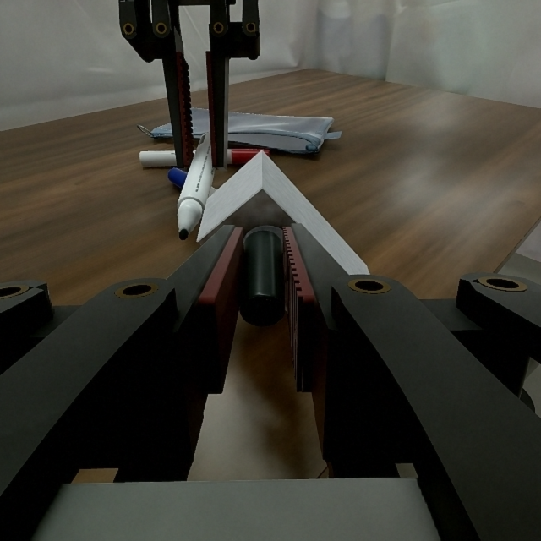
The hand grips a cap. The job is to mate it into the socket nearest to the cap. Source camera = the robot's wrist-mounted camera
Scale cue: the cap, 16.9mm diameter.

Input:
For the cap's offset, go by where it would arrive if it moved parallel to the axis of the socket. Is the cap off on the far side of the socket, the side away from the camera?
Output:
No
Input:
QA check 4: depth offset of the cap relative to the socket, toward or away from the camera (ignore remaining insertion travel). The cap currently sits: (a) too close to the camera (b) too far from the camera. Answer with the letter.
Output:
a
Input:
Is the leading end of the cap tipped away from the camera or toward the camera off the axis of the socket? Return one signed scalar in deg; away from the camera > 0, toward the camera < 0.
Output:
2.4
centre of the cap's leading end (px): [263, 247]
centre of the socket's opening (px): [266, 245]
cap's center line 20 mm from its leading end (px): [262, 277]
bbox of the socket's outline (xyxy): [242, 225, 290, 264]
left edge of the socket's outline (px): [242, 246]
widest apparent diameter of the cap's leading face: 40 px
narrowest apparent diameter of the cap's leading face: 33 px
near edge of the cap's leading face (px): [262, 229]
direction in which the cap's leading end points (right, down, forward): [-0.01, -0.63, 0.78]
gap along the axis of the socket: 4.0 mm
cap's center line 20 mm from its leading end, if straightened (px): [263, 279]
